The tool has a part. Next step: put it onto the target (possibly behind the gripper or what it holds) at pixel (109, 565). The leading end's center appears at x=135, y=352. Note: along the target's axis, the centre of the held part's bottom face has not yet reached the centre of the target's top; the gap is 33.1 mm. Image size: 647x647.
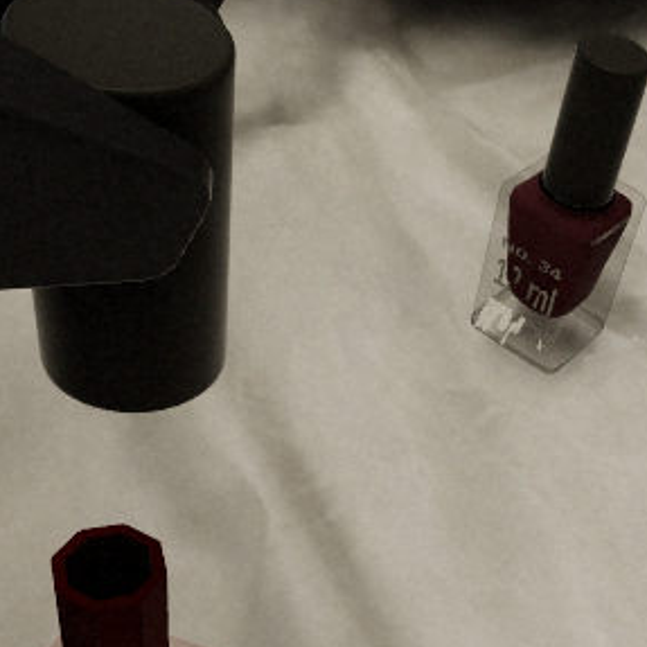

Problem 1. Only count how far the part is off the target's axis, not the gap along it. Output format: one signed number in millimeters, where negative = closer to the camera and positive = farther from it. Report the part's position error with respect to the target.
1.1
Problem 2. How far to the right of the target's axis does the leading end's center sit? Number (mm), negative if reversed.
3.8
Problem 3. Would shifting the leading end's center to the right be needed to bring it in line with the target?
no
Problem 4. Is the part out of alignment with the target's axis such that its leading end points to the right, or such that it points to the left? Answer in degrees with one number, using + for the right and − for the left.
0
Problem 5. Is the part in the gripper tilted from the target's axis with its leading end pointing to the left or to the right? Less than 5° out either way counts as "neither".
neither
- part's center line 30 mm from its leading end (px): x=123, y=83
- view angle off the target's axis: 37°
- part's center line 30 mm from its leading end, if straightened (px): x=124, y=82
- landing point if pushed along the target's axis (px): x=144, y=555
